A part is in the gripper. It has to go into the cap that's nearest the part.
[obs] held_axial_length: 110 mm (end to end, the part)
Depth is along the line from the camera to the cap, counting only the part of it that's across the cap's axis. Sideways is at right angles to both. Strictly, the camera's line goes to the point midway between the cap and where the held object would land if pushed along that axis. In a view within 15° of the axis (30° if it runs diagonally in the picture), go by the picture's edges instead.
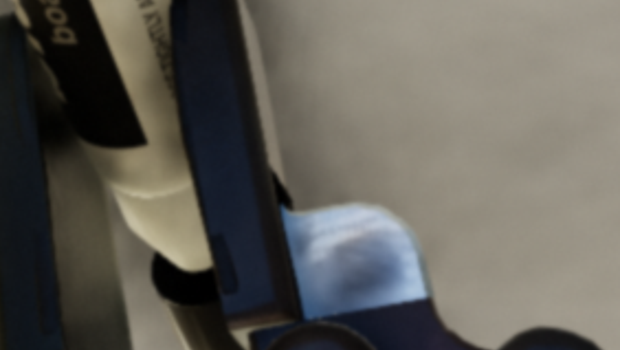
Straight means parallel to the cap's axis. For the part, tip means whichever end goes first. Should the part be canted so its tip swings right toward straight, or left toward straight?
Right
